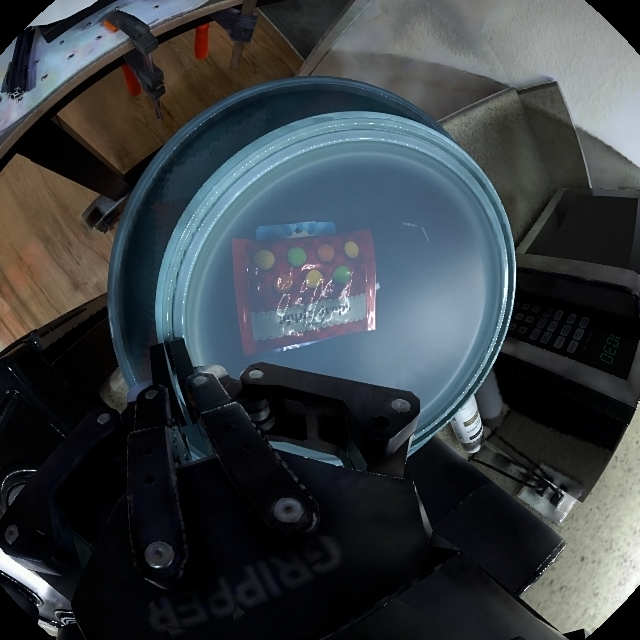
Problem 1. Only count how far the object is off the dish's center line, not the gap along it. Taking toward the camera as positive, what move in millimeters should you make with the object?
-6 mm
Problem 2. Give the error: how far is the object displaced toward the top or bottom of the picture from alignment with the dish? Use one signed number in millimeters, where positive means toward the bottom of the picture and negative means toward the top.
+16 mm
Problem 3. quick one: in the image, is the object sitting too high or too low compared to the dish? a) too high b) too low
b
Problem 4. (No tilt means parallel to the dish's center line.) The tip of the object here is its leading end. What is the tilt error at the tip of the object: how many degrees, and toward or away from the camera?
5° away from the camera
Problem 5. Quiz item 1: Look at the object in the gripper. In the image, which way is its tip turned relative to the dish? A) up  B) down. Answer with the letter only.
A
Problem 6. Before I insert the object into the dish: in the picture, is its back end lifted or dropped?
Dropped
